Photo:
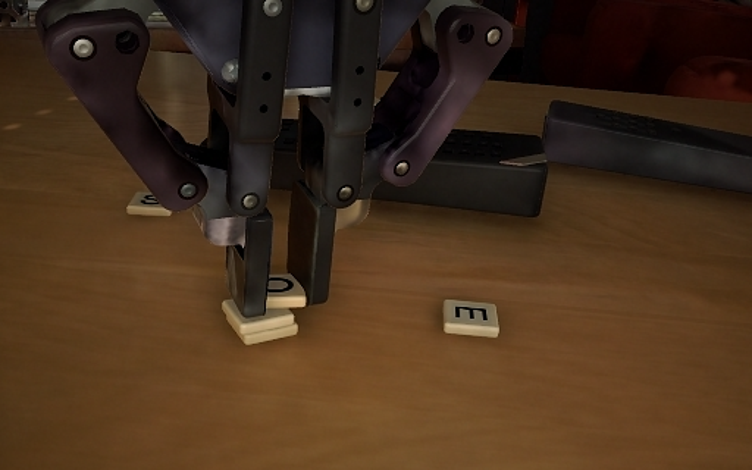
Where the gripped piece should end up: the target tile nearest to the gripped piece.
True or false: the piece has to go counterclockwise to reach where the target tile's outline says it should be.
True.
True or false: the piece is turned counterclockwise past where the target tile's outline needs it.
False
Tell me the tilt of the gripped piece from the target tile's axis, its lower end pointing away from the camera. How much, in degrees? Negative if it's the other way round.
-1
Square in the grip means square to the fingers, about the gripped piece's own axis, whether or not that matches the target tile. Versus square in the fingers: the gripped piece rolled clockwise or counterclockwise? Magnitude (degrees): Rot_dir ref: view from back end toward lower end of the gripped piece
clockwise, 16 degrees
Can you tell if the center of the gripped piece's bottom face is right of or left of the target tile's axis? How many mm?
right, 5.7 mm
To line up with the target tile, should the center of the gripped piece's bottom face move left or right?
left
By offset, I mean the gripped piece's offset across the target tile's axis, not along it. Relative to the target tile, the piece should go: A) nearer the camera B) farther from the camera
A
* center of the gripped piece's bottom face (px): (275, 296)
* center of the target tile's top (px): (258, 306)
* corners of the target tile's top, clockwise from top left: (220, 299), (273, 289), (296, 314), (241, 325)
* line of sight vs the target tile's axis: 61 degrees
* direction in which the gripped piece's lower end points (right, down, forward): [-0.06, 0.92, 0.38]
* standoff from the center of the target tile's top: 1.9 mm
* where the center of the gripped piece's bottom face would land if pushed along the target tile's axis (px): (275, 301)
